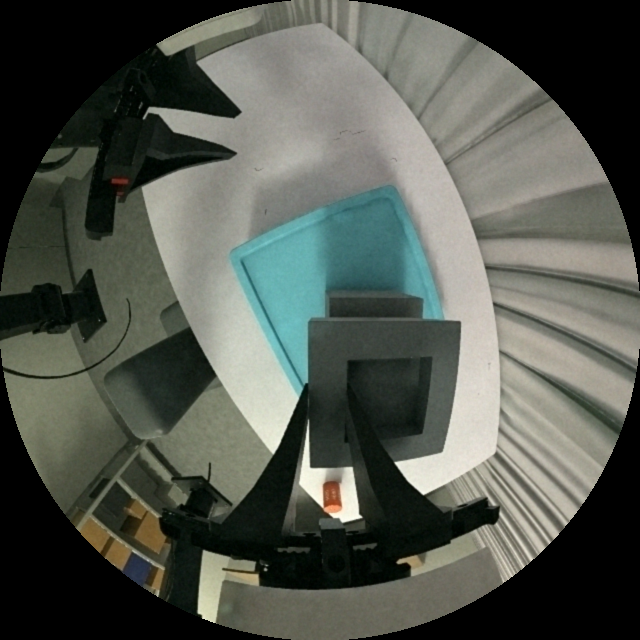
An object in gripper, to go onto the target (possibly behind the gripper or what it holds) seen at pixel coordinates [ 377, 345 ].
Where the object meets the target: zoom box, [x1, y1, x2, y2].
[240, 220, 490, 470]
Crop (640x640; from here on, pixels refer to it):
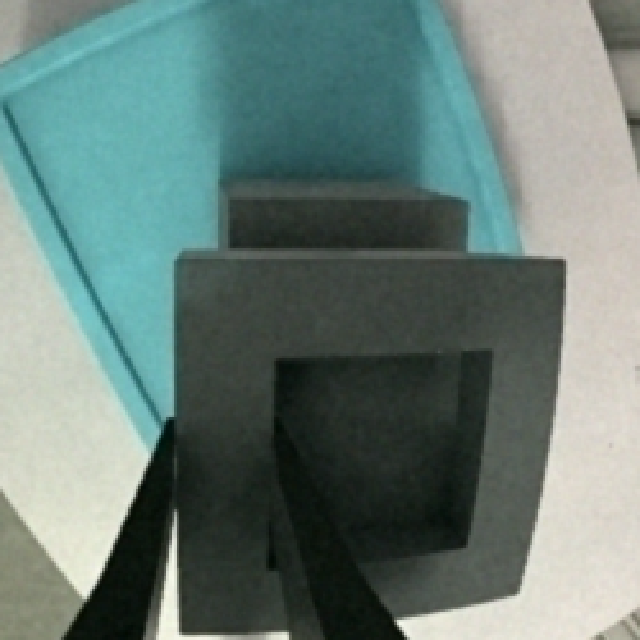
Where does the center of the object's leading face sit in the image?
x=310, y=378
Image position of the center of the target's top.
x=351, y=322
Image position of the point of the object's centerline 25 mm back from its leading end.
x=326, y=397
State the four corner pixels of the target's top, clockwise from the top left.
x=227, y=197, x=472, y=199, x=446, y=421, x=226, y=436
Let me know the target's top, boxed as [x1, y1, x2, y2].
[226, 197, 472, 436]
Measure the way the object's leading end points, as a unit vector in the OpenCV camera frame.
[-0.02, -0.03, 1.00]
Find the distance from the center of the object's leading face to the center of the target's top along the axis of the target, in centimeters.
1.09 cm
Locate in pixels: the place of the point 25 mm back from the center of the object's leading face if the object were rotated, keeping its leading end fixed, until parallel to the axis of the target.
x=326, y=410
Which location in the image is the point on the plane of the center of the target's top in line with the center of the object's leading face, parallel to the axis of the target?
x=304, y=366
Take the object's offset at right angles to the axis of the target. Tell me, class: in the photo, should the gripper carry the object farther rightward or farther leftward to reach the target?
It should carry it farther rightward.
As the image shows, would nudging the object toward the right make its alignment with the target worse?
No
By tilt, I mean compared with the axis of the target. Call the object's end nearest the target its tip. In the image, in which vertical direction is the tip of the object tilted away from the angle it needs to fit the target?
Down
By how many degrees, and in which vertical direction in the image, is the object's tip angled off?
10° down
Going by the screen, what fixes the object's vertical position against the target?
Bring it higher
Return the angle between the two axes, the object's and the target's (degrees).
10 degrees
